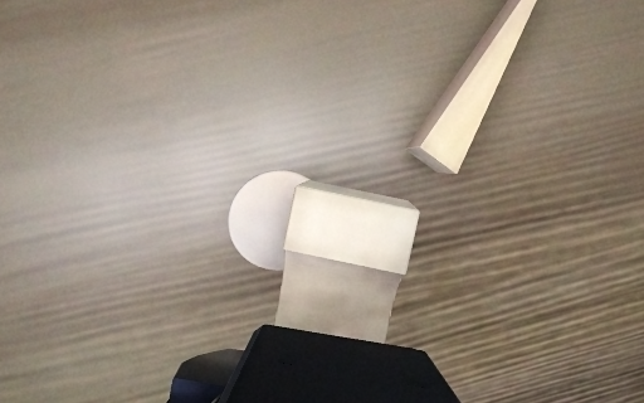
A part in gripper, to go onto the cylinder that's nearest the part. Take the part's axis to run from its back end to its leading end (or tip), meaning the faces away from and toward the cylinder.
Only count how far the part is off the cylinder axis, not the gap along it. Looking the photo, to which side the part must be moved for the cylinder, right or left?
Left
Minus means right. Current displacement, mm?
-16 mm
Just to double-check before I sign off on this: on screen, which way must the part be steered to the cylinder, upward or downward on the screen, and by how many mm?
Upward, 21 mm
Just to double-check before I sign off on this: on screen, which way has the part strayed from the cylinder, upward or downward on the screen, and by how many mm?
Downward, 21 mm
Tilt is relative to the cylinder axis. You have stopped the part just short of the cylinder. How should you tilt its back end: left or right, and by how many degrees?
Right, 7°
